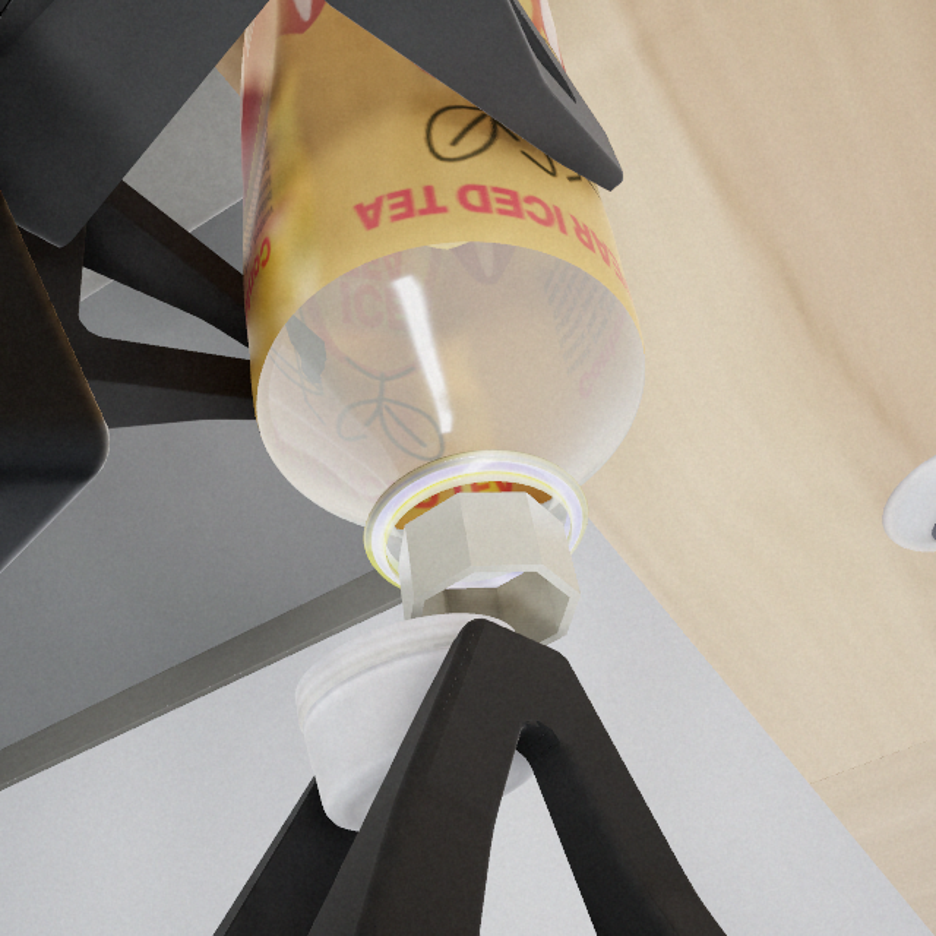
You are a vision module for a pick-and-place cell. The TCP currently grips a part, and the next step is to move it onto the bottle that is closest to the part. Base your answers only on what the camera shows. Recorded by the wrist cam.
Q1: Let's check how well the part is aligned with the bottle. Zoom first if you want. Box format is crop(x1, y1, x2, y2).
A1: crop(110, 320, 640, 850)
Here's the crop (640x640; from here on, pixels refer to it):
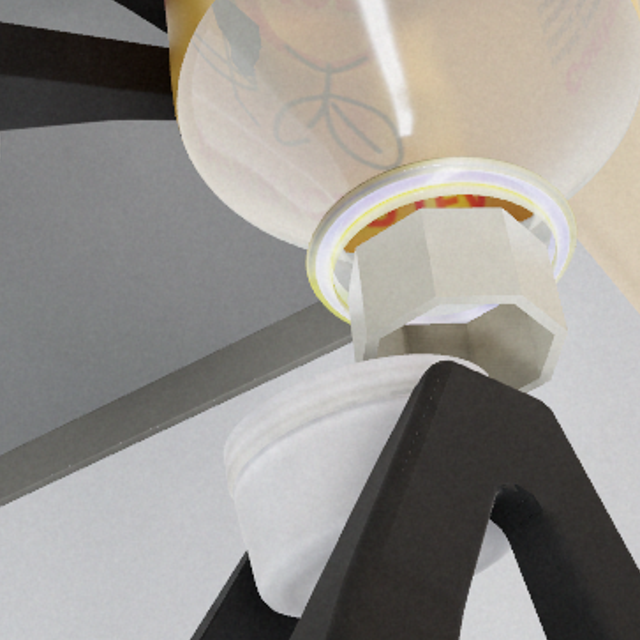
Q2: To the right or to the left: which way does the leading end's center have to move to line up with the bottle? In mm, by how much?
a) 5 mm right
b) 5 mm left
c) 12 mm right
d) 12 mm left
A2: c
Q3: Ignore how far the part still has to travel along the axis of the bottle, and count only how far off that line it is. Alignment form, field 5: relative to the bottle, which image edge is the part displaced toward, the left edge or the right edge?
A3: Left edge
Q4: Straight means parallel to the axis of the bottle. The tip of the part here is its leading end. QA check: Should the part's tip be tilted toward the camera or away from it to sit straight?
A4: The tip should be tilted 9° away from the camera.
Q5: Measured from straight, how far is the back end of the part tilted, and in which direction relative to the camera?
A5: 9°, away from the camera
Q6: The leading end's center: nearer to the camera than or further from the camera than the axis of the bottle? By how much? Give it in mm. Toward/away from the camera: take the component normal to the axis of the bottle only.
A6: Further, 1 mm
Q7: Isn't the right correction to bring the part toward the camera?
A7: Yes
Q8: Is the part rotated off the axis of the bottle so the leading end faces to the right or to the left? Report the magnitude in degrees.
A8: Left, 7°
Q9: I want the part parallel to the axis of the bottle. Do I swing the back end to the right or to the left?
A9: Left
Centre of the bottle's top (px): (462, 359)
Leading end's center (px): (360, 425)
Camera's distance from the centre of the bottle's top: 15.0 cm
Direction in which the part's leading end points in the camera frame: [-0.27, -0.79, 0.54]
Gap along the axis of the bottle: 6 mm
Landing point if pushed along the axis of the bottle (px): (355, 381)
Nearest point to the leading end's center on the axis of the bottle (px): (470, 403)
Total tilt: 12°
